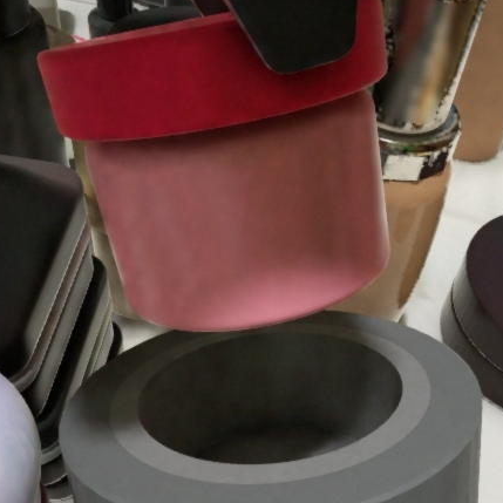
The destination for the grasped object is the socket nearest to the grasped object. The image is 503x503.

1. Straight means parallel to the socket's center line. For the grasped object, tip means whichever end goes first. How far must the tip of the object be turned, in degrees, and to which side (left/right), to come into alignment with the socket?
5 degrees, left
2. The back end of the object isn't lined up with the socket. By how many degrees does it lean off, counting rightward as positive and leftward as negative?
-5°
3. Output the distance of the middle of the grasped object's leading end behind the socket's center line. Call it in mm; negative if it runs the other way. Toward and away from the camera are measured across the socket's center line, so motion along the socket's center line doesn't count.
-1
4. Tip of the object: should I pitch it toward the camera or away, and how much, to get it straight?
Toward, 2°
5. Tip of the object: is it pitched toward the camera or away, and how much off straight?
Away, 2°
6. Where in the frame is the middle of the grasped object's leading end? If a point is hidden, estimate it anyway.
(258, 272)
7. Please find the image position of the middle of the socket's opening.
(269, 386)
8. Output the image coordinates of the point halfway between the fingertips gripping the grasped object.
(267, 53)
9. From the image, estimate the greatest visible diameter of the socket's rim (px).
266 px
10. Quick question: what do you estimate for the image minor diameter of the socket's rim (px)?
130 px
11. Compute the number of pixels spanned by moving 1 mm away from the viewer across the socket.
2.4
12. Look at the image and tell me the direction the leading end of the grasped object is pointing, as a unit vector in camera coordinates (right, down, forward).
[0.17, 0.88, 0.44]
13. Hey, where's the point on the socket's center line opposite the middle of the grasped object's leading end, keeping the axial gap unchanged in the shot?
(258, 271)
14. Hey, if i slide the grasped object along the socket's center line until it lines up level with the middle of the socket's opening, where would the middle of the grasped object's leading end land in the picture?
(269, 388)
